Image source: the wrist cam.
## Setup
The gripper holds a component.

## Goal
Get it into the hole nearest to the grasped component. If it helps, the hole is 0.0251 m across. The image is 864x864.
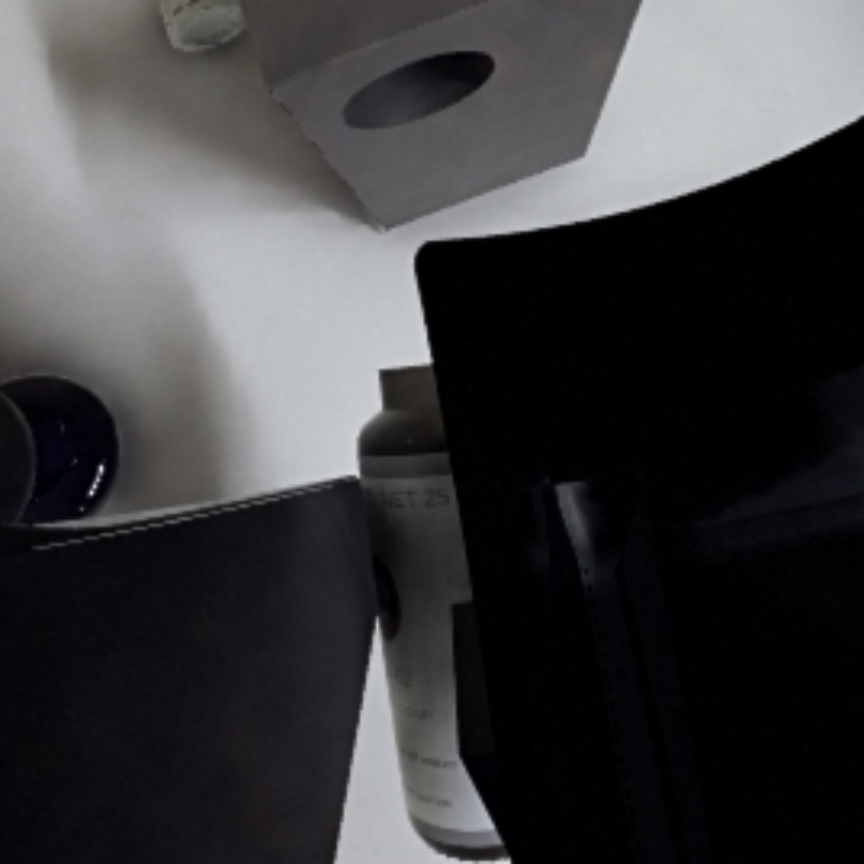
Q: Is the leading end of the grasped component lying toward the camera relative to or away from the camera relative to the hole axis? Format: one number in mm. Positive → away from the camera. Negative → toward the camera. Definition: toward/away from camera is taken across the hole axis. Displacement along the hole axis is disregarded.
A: -9.4

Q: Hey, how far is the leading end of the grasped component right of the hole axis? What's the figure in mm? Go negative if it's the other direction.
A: -11.2

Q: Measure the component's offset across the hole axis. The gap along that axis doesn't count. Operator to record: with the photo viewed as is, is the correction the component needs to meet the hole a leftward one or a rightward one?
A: Rightward

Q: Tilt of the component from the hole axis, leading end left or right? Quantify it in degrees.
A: Right, 14°

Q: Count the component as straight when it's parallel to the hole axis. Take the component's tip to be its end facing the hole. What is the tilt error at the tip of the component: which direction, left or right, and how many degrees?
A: Right, 14°
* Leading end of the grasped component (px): (437, 363)
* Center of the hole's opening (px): (419, 92)
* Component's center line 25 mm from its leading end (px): (458, 544)
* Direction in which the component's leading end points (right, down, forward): [-0.11, -0.99, 0.11]
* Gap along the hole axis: 40.1 mm
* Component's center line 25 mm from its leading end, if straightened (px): (501, 535)
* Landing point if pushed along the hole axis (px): (340, 97)
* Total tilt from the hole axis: 14°
